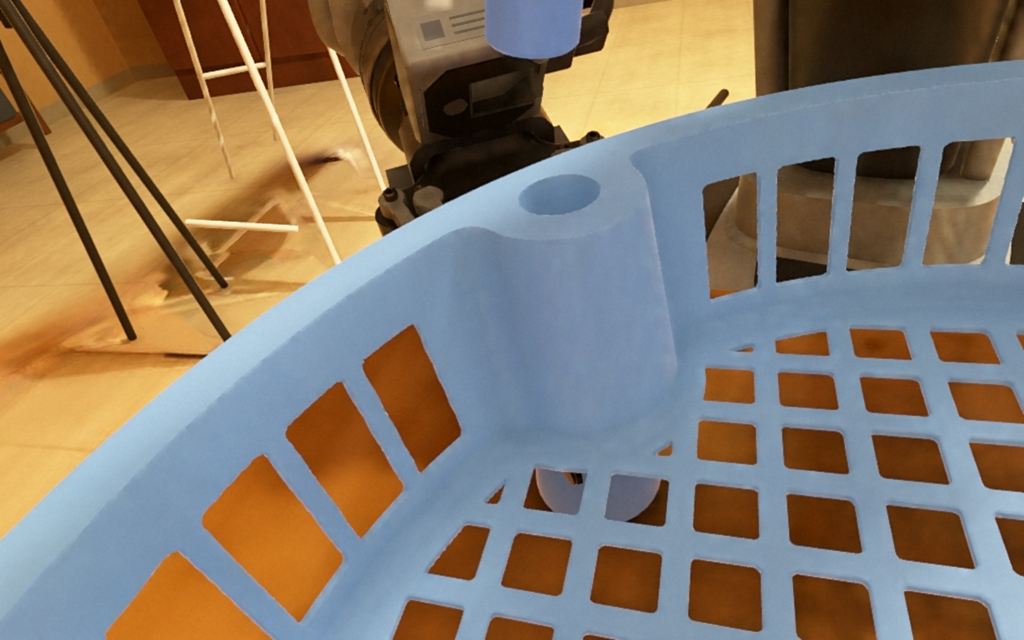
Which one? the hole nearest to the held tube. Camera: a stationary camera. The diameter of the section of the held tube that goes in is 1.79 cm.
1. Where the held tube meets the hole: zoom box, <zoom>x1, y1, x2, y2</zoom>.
<zoom>380, 0, 710, 330</zoom>
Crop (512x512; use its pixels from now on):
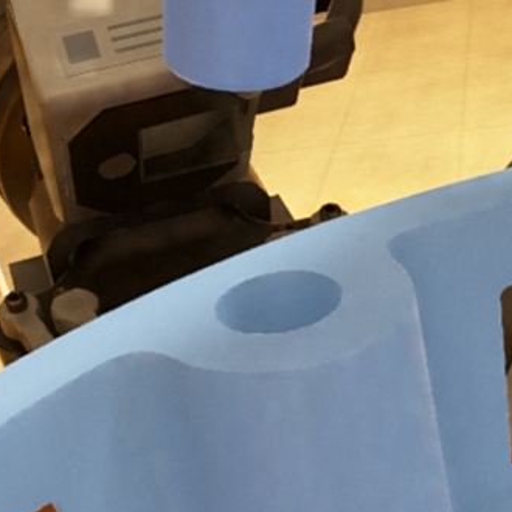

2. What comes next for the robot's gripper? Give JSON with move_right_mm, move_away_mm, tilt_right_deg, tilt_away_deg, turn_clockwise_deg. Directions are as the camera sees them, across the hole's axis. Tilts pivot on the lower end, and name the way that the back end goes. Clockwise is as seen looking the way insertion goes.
{"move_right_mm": 1.2, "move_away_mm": 2.2, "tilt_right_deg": -11, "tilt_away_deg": 5, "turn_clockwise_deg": 0}
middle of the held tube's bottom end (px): (235, 66)
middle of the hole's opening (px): (277, 300)
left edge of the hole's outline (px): (214, 311)
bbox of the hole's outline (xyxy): [214, 270, 341, 333]
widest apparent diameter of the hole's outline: 129 px
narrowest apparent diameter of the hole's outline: 60 px
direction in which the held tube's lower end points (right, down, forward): [-0.03, 0.72, 0.69]
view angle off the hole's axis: 62 degrees
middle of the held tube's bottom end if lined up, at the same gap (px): (244, 60)
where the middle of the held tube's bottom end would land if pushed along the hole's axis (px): (270, 309)
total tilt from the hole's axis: 12 degrees
